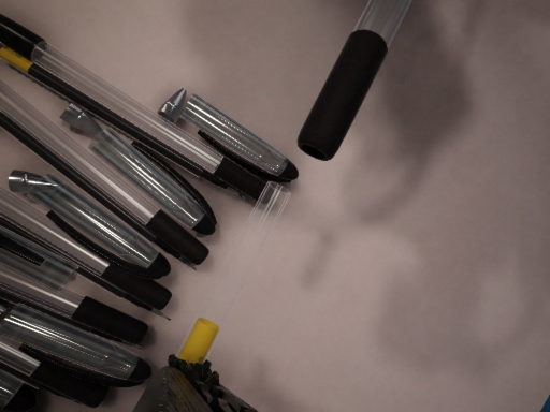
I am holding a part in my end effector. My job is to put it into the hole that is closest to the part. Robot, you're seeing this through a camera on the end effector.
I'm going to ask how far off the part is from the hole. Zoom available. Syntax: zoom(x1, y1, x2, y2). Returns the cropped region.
zoom(100, 110, 380, 390)
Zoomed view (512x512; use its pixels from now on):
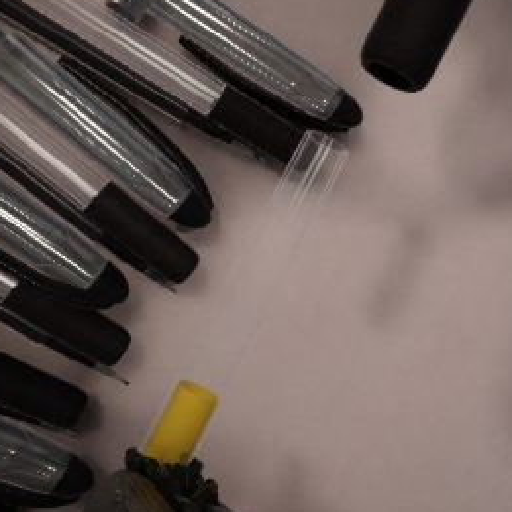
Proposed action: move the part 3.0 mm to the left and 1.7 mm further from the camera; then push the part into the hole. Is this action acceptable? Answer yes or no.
No. That move goes the wrong way. Swing the part's rear end 7.5 deg further from the camera, pivoting on its leading end. Shift the part 3.0 mm to the right and 1.7 mm further from the camera. Then push it straight in.
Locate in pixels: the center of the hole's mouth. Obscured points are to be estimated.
(390, 75)
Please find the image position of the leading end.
(327, 142)
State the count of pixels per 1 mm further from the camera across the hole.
2.1
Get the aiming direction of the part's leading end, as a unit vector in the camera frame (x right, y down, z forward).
[0.45, -0.88, 0.18]
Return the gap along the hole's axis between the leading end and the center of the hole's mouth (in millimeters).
10.9
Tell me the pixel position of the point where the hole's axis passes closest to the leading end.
(349, 155)
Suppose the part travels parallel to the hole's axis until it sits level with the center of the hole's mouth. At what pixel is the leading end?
(369, 60)
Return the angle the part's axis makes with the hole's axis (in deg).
7.5
